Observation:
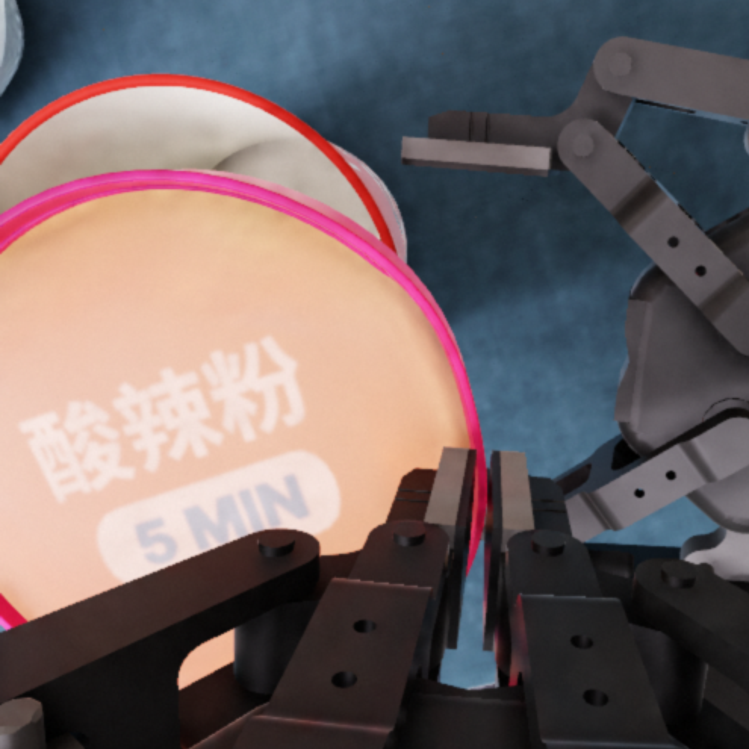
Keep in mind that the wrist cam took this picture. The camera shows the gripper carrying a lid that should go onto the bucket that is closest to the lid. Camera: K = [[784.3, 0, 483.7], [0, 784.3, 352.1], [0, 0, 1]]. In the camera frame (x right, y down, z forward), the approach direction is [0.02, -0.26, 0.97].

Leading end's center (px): [215, 452]
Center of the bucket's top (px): [177, 319]
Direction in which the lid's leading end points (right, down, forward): [0.01, -0.24, 0.97]

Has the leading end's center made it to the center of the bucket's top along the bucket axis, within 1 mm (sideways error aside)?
No
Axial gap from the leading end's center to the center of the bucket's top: 22 mm
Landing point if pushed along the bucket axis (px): [246, 418]
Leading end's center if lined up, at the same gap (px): [136, 342]

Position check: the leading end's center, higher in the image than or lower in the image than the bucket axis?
Lower

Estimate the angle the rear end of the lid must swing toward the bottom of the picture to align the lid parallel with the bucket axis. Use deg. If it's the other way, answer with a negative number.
1
